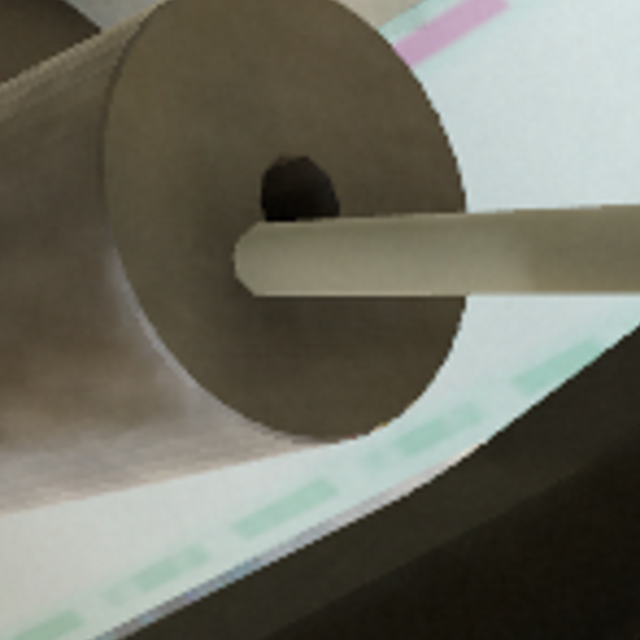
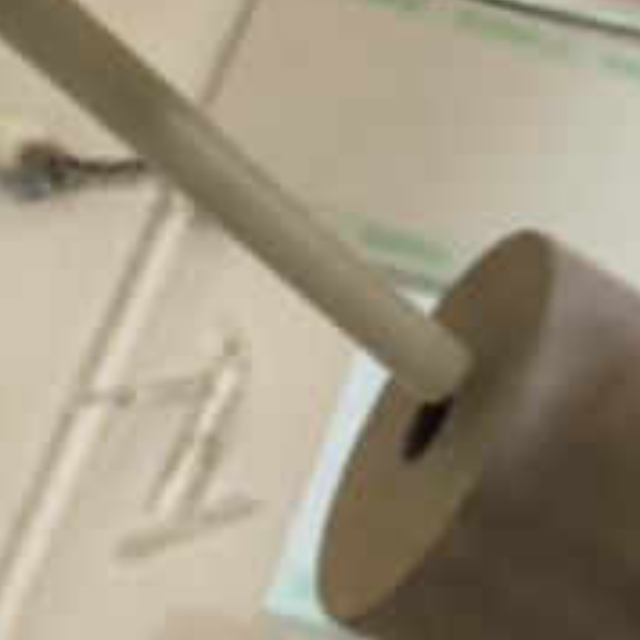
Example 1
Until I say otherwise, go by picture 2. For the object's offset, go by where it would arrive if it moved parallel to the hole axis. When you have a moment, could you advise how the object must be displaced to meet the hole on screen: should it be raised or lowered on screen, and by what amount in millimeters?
Lowered, 3.8 mm
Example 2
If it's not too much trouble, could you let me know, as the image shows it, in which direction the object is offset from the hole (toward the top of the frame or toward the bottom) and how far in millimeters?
Toward the top of the frame, 3.8 mm
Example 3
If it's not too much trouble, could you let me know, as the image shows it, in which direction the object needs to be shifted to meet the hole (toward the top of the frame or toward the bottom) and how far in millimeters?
Toward the bottom of the frame, 3.8 mm
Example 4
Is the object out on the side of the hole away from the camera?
No
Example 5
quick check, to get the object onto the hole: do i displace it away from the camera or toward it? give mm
away from the camera, 7.2 mm
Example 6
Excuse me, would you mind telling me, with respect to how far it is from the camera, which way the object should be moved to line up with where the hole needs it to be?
Farther from the camera
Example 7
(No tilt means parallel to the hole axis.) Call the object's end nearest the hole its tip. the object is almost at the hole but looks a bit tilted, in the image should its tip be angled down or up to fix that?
its tip should be angled up.
